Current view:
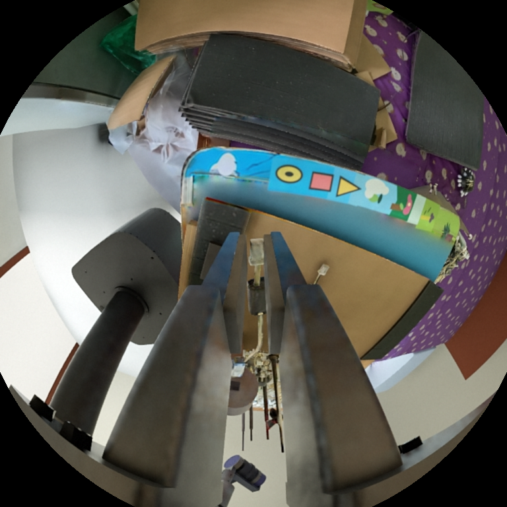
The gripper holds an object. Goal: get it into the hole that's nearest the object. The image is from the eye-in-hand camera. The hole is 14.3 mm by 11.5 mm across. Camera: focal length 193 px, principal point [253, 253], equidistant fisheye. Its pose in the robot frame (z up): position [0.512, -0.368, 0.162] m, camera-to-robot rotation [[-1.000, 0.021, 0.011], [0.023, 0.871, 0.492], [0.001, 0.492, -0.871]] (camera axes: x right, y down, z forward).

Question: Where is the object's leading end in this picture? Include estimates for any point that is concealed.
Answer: [235, 373]
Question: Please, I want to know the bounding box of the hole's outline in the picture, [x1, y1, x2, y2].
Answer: [226, 380, 240, 391]
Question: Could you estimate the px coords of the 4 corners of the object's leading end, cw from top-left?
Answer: [228, 369], [240, 368], [242, 376], [230, 377]
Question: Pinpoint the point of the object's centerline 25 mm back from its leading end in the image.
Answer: [238, 362]
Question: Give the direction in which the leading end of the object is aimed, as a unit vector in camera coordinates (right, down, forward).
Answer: [-0.16, 0.86, 0.49]
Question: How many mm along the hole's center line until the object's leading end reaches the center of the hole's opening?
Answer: Unclear at this size: probably 13 to 36 mm. A closer look would help.
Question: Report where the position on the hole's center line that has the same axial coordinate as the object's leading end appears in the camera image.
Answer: [235, 376]
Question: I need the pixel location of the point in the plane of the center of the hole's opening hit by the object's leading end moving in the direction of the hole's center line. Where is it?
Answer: [233, 382]
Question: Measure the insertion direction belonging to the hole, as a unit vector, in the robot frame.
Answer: [0.16, 0.99, 0.00]
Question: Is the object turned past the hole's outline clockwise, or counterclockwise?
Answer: counterclockwise
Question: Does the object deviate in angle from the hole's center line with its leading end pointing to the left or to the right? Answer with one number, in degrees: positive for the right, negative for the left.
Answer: -1
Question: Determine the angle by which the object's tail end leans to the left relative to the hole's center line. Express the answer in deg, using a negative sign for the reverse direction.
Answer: -1
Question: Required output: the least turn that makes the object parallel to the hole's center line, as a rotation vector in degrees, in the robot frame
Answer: [0, 0, 1]
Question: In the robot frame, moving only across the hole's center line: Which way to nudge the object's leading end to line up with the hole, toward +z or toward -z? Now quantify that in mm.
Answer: 3 mm +z
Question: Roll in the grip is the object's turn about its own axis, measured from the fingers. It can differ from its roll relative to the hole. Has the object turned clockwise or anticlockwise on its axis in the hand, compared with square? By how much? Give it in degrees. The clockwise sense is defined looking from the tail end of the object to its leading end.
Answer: 14° anticlockwise
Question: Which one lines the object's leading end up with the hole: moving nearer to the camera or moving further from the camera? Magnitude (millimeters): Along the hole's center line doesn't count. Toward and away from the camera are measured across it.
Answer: 3 mm nearer
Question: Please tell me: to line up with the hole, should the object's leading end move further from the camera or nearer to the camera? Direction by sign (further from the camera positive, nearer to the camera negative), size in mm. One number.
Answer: -3
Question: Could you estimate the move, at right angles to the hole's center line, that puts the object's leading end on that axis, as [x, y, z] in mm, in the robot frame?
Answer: [0.1, 0.0, 3.4]
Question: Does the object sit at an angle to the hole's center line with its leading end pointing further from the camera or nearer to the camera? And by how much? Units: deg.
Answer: 0°
